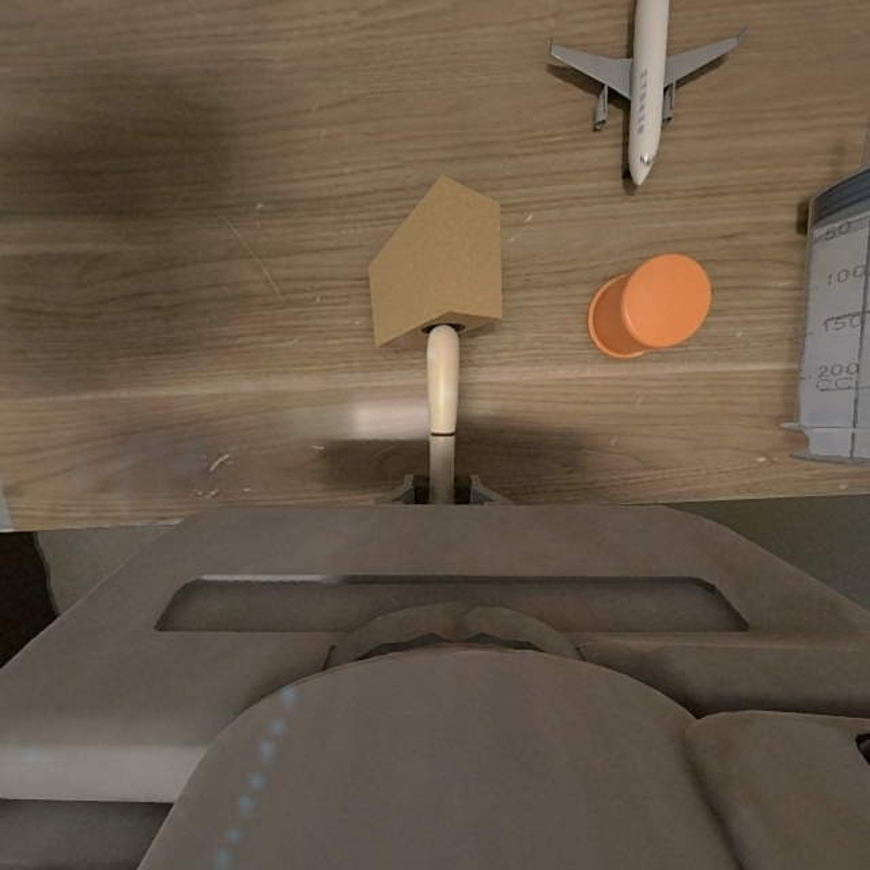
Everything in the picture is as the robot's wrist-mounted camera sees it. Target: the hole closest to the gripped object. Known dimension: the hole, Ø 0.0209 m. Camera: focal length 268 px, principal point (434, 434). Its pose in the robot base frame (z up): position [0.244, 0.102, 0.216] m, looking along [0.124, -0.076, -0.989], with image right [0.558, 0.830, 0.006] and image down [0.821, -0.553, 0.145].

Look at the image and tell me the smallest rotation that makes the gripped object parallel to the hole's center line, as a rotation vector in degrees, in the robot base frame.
[-1, -1, 4]

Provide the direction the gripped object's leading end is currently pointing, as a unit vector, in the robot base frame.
[-0.83, 0.56, 0.03]

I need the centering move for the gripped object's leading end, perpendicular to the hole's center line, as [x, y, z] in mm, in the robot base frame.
[0.2, 0.3, -14.3]
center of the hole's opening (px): (443, 329)
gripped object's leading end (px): (443, 325)
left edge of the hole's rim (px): (424, 330)
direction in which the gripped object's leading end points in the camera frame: [0.01, -0.99, -0.17]
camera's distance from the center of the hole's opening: 16.2 cm
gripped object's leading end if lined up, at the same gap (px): (443, 332)
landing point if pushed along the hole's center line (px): (443, 322)
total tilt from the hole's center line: 4°
